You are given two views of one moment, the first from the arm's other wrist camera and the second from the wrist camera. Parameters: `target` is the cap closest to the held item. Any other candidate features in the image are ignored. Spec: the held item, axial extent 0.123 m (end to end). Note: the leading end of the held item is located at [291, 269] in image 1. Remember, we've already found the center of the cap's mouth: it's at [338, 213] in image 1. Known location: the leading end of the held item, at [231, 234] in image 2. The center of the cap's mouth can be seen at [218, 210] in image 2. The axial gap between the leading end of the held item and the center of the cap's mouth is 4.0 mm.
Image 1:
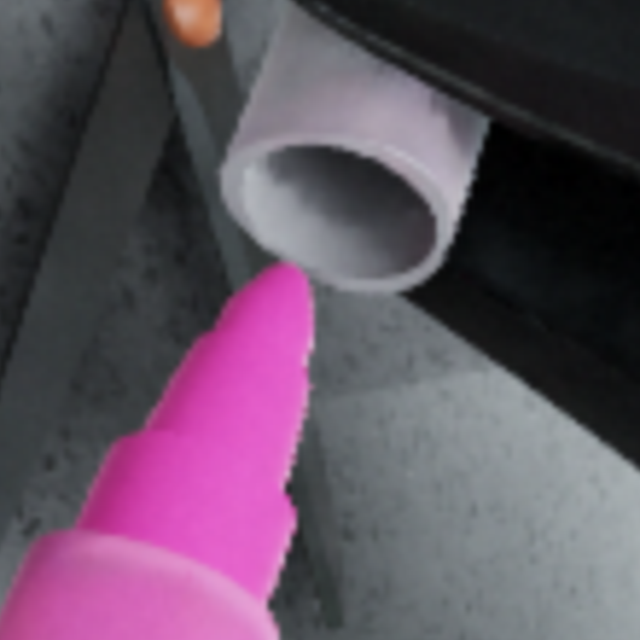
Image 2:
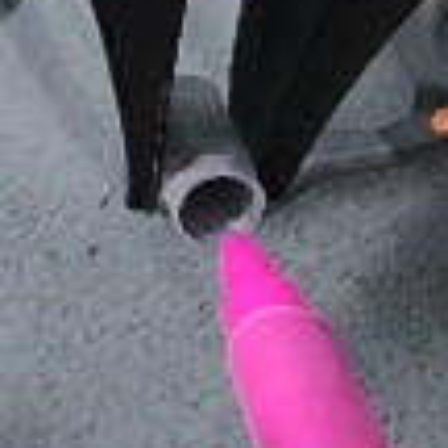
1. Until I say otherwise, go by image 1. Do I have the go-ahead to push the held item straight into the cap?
Yes. It's lined up and straight, so guide it straight in.
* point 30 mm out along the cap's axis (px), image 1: [192, 617]
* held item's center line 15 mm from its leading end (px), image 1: [211, 462]
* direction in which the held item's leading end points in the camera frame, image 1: [0.38, -0.74, 0.55]
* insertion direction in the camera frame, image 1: [0.35, -0.74, 0.57]
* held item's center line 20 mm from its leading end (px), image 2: [266, 321]
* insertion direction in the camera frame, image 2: [-0.31, -0.49, 0.82]
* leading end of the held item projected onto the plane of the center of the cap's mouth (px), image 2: [226, 219]
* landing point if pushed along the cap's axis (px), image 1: [309, 220]
